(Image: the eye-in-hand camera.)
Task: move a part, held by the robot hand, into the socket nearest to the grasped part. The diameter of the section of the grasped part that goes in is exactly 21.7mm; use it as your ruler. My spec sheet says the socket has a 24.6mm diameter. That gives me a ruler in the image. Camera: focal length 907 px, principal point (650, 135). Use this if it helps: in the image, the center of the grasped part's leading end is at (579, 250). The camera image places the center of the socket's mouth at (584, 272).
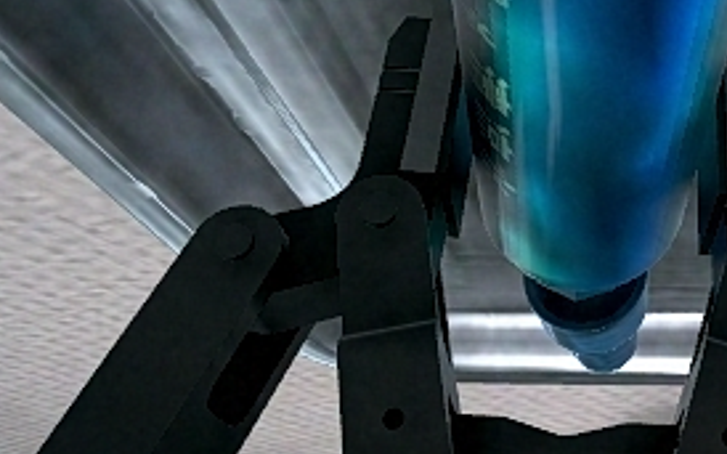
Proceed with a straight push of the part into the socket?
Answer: Not yet. Swing the part's tail end 8.1° left and 3.1° to the far side, pivoting on its leading end. Then slide it straight in.
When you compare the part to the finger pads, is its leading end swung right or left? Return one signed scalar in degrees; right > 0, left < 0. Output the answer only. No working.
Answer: -0.2
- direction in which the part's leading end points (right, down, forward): [-0.09, 0.52, 0.85]
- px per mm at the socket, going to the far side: 4.0
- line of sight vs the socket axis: 24.8°
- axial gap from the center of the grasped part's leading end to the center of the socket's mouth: 12.0 mm
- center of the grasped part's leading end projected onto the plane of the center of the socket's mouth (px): (585, 272)
